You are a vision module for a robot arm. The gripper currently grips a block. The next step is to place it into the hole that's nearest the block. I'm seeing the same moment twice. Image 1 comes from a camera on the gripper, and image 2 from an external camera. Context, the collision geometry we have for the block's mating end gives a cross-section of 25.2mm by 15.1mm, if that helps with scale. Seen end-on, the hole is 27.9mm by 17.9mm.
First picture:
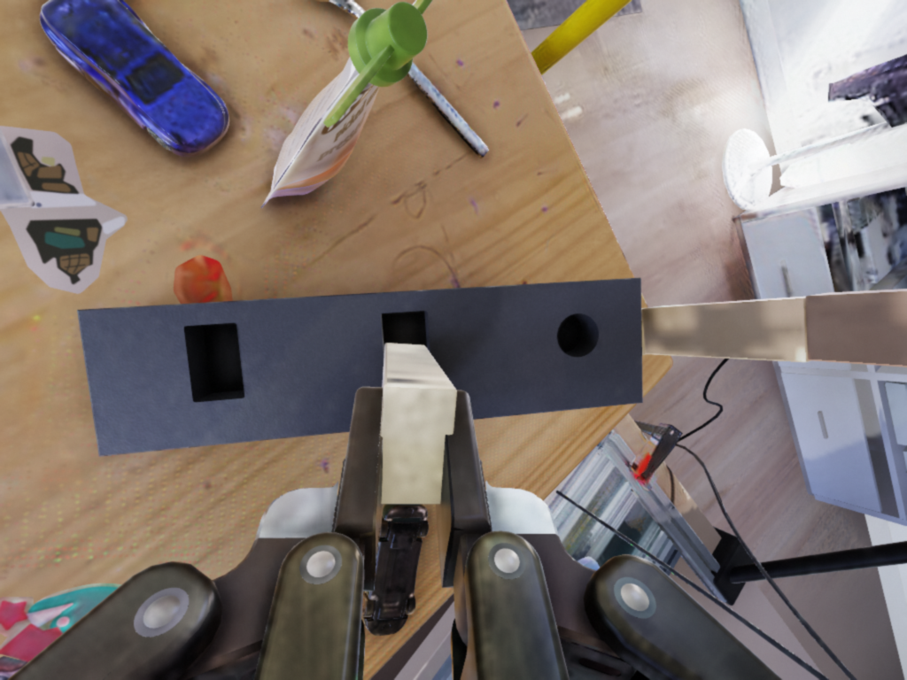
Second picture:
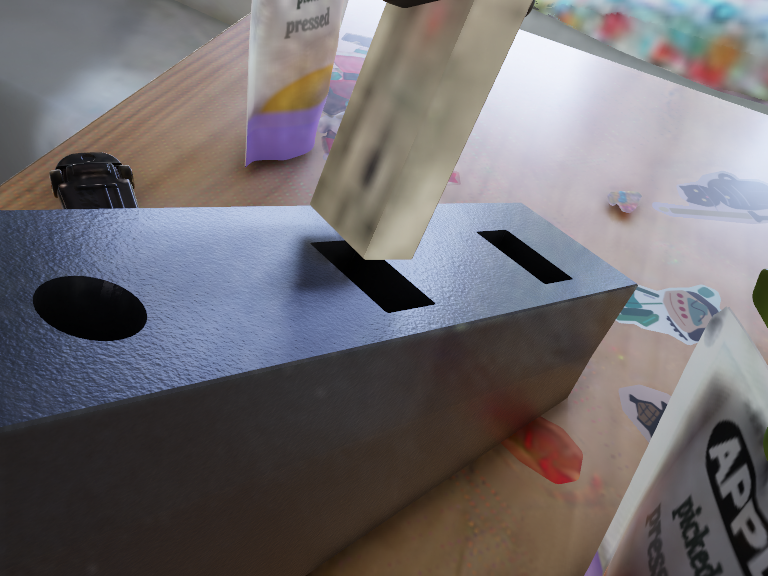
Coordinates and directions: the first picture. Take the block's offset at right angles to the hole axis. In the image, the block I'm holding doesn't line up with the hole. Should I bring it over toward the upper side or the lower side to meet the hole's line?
upper
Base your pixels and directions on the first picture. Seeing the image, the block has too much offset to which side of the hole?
The left
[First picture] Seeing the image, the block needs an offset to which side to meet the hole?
The right
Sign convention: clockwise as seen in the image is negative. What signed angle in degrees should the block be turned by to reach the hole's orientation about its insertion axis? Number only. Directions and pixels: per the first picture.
8
